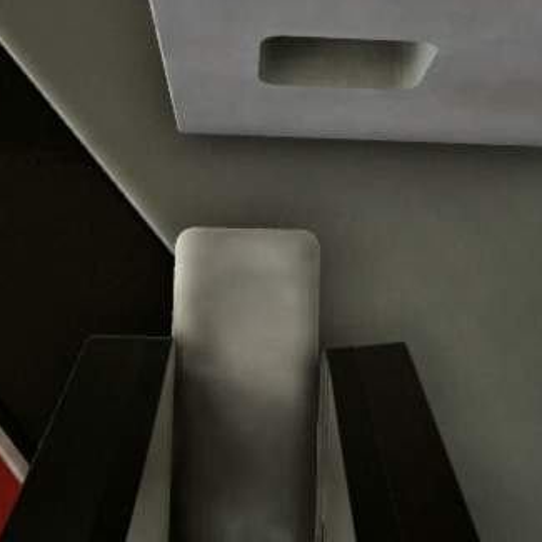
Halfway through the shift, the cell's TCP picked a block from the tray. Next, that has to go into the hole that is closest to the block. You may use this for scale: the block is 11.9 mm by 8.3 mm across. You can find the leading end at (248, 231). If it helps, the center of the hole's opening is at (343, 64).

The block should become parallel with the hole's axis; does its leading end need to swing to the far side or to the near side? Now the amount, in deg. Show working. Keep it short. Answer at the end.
If it were straight, the block would be seen about 79° from end-on
It's seen about 84° from end-on
Its rear end leans 84 - 79 = 5° to the far side, so its leading end points to the near side
=> 5 degrees to the far side

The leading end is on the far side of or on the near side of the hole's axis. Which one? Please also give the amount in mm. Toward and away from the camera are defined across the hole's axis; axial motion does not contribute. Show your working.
Leading end at (248, 231), hole at (343, 64)
Gap along the axis ≈ 15.7 mm
Pushed straight in, it lands at (254, 61)
Its miss has a component of 1.9 px to the near side
Scale that way ≈ 4.13 px/mm
Offset = 1.9 / 4.13 = 0.5 mm
=> 0.5 mm to the near side
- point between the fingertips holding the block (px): (243, 453)
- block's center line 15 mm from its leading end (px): (243, 410)
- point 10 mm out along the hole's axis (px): (343, 170)
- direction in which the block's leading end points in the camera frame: [0.02, -0.99, 0.16]
